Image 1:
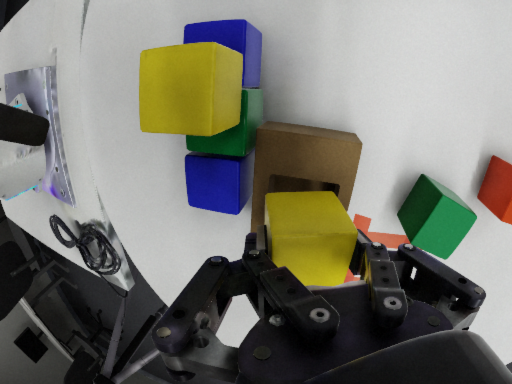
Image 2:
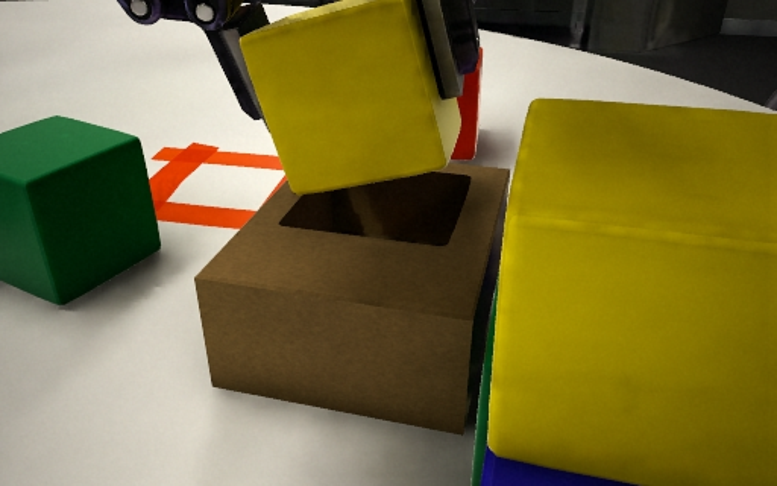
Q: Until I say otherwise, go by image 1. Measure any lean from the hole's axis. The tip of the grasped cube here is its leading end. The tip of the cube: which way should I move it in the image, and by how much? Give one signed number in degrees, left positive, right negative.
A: -16°

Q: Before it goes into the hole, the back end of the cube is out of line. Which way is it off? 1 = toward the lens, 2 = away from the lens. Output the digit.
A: 2

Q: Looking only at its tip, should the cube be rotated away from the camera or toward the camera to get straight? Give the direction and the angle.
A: Away from the camera, 2°

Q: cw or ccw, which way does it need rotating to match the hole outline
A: cw
